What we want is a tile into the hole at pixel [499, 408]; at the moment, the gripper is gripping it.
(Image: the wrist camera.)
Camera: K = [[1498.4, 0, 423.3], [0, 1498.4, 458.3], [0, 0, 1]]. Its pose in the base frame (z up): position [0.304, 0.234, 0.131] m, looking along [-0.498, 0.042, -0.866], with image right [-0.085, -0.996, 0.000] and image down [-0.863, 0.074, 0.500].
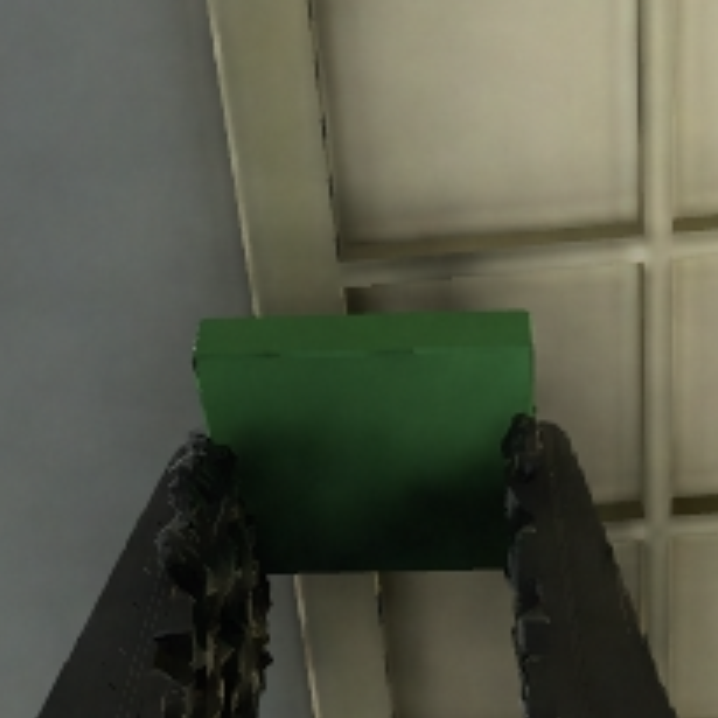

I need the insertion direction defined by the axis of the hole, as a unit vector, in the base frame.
[0.00, 0.00, -1.00]
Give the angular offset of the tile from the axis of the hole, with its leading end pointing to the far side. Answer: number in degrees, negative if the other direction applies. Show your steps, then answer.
Leading end at (375,430)
10 mm back along its center line: (371,520)
If it were straight, that would be at (372,492)
The difference has a component of 29.8 px to the far side
At about 10.9 px/mm, that's 29.8 / 10.9 = 2.7 mm
Its back end leans asin(2.7 / 10) = 16° that way, so its leading end points to the near side
Answer: -16
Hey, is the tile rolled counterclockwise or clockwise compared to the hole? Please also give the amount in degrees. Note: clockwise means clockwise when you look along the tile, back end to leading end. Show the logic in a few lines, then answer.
Across its leading end, its midline runs from (221,434) to (531,426)
Matched to the hole, that would run from (222,438) to (531,422)
So it's rolled about 2° clockwise
Answer: 2° clockwise
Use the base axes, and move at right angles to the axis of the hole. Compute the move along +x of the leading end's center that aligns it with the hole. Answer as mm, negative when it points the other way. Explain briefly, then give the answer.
Move right ≈ 11.0 mm, along [-0.06, -1.00, 0.00]
Move to the far side ≈ 6.5 mm, along [-1.00, 0.06, 0.00]
x: 11.0 × -0.06 + 6.5 × -1.0 = -7.2 mm
Answer: -7.2
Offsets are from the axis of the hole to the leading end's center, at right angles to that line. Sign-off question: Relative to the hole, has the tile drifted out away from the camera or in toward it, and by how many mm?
In toward the camera, 6.5 mm
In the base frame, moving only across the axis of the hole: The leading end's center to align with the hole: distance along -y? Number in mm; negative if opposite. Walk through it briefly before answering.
Move right ≈ 11.0 mm, along [-0.06, -1.00, 0.00]
Move to the far side ≈ 6.5 mm, along [-1.00, 0.06, 0.00]
y: 11.0 × -1.0 + 6.5 × 0.06 = -10.6 mm
Answer: 10.6
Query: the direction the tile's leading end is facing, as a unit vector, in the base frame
[0.27, -0.04, -0.96]
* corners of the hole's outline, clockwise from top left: (337,284), (644,260), (648,521), (369,541)
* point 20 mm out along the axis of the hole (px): (510,522)
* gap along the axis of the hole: 15.5 mm
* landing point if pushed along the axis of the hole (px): (380,349)
